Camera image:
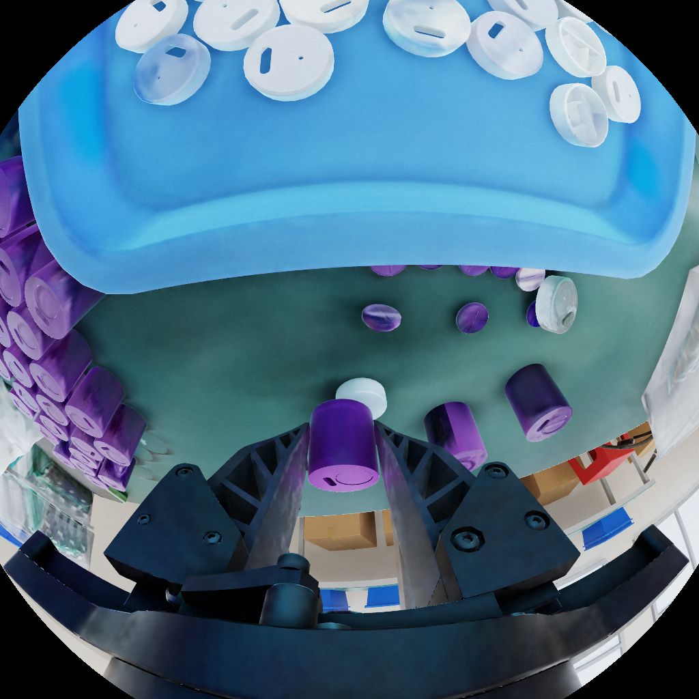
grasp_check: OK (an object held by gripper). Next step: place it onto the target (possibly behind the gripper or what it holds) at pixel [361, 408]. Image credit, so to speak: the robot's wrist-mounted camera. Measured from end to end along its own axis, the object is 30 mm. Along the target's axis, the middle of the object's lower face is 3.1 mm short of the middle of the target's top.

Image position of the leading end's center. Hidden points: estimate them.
(341, 417)
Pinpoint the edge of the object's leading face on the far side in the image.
(343, 434)
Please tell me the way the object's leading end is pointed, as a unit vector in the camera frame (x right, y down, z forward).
[-0.04, -0.65, 0.76]
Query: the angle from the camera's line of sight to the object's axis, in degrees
54.3°
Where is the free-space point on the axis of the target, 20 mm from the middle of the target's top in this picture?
(364, 446)
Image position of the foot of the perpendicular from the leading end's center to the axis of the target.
(362, 413)
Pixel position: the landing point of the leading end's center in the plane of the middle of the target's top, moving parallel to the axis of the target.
(341, 412)
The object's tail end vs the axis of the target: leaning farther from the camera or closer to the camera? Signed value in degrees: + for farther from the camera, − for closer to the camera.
+1.6
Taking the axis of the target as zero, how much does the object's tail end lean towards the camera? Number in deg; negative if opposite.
-1.6
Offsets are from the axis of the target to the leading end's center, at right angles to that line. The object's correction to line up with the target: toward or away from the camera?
Toward
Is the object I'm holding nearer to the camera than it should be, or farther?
It's farther than it should be.
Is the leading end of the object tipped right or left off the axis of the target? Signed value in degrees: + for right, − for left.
-0.3
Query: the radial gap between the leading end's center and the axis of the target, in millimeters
9.3 mm
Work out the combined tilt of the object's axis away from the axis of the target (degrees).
1.6°
